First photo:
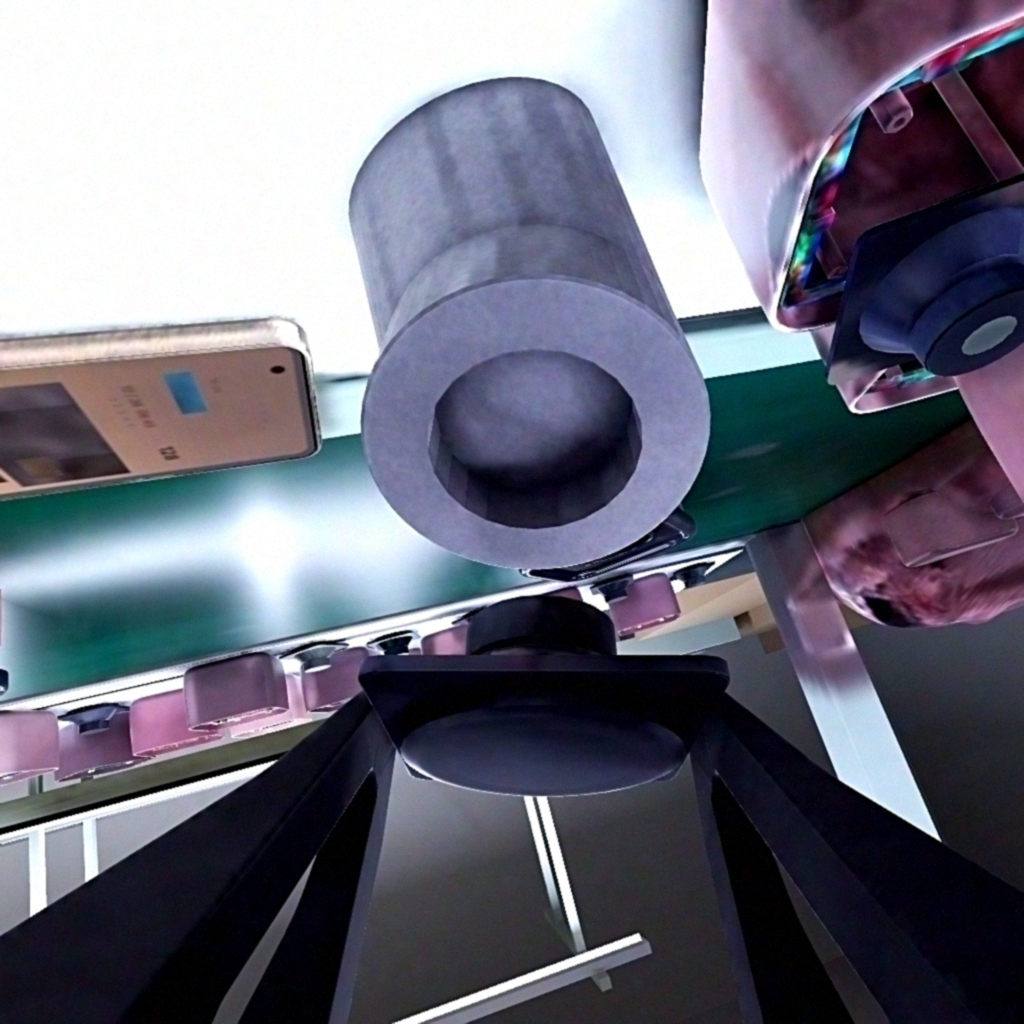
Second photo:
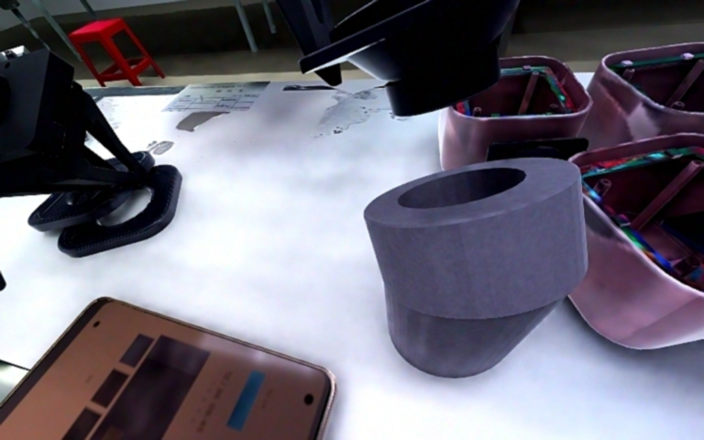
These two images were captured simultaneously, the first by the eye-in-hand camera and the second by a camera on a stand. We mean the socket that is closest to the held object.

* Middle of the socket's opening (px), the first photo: (534, 448)
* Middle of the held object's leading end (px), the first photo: (540, 630)
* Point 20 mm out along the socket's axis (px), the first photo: (536, 511)
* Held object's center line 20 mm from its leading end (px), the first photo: (541, 736)
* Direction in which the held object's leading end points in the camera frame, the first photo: [0.02, -0.79, 0.62]
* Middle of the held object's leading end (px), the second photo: (443, 97)
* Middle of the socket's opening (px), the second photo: (456, 186)
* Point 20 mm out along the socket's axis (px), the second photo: (445, 131)
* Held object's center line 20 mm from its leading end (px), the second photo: (425, 12)
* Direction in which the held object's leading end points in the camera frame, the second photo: [0.35, 0.83, 0.44]
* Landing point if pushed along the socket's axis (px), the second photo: (464, 202)
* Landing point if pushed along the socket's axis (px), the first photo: (537, 525)
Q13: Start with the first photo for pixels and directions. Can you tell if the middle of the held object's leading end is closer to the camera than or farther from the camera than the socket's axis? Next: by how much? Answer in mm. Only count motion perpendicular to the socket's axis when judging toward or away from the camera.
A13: Farther, 21.0 mm
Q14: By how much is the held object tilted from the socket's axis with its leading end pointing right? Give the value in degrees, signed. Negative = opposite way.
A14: 1
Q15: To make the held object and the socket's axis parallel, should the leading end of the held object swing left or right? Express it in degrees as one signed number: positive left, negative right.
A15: 1
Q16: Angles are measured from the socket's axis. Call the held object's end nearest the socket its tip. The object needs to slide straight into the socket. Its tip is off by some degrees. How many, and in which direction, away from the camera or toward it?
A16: 12 degrees, toward the camera.
